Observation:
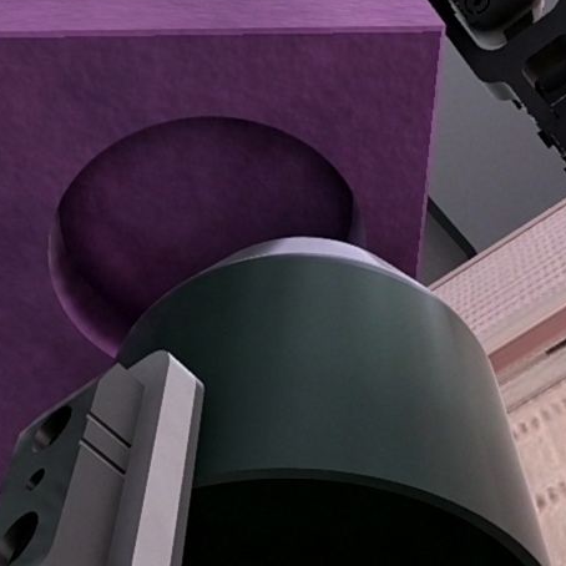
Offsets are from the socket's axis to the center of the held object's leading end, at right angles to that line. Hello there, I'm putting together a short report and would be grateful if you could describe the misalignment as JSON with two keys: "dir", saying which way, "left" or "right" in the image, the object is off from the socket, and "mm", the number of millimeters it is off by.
{"dir": "right", "mm": 18.1}
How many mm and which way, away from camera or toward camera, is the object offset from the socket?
9.1 mm away from the camera.
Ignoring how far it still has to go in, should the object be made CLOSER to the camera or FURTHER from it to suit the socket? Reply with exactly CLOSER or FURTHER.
CLOSER
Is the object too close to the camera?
No.
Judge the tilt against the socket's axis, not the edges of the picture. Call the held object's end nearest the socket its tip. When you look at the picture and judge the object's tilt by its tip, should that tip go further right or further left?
The tip should go further left.
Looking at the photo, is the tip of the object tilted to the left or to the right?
To the right.
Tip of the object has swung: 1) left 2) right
2
